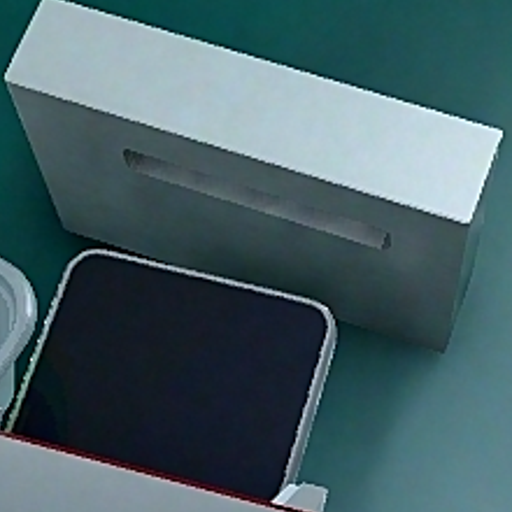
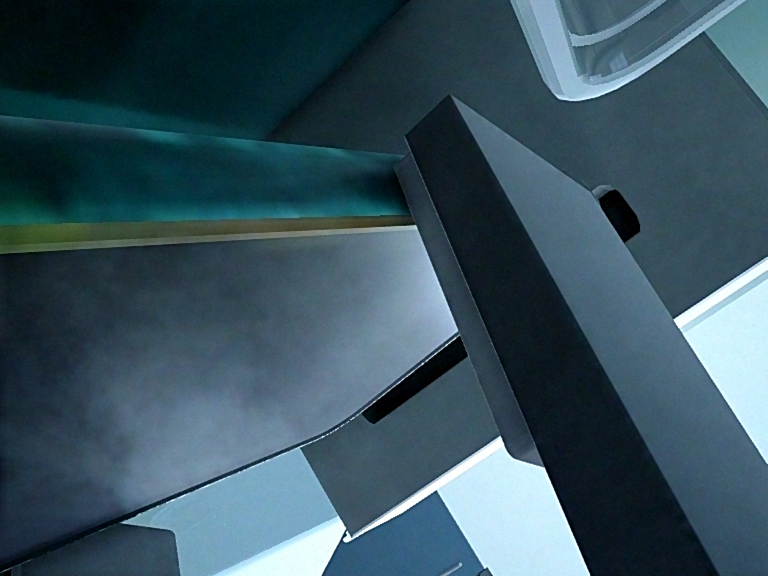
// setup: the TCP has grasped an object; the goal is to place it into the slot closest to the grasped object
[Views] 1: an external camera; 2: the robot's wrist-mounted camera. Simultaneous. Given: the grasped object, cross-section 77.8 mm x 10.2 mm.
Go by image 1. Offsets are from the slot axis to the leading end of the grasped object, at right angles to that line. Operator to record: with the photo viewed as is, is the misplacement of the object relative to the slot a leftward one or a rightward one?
Leftward
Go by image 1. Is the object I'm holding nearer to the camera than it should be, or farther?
It's nearer than it should be.
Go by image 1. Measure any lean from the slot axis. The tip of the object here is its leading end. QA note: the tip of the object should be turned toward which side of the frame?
Right
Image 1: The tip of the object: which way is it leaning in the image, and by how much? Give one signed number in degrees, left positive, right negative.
3.9°
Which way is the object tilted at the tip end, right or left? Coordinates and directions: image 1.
Left
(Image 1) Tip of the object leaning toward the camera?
No
